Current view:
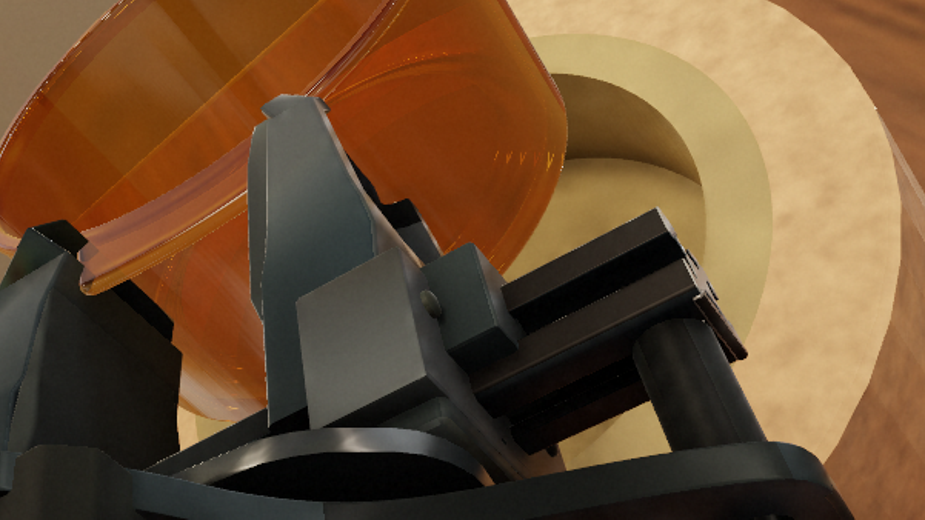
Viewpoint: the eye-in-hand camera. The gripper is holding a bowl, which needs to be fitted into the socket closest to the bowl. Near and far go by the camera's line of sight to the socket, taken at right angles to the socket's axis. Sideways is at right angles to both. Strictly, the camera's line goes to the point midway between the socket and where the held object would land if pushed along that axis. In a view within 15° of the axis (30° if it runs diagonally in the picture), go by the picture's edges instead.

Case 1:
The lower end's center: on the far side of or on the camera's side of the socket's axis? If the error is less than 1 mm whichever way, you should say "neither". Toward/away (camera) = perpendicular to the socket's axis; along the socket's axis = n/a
far side
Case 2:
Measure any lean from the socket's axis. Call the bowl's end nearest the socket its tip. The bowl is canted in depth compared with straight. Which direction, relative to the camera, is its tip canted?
Toward the camera
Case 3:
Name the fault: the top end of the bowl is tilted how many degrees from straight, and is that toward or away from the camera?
7 degrees away from the camera
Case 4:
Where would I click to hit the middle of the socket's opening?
[445, 274]
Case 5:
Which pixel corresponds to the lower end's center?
[345, 221]
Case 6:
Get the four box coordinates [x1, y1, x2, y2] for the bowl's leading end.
[153, 52, 570, 426]
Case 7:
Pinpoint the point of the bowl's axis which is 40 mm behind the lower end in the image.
[194, 39]
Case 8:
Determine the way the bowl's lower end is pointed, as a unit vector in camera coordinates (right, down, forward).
[0.60, 0.72, 0.35]
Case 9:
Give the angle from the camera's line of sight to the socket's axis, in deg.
47°
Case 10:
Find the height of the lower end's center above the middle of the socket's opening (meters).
0.0145 m
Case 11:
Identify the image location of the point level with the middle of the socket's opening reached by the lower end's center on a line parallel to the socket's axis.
[393, 272]
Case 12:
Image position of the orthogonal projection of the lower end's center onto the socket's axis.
[396, 222]
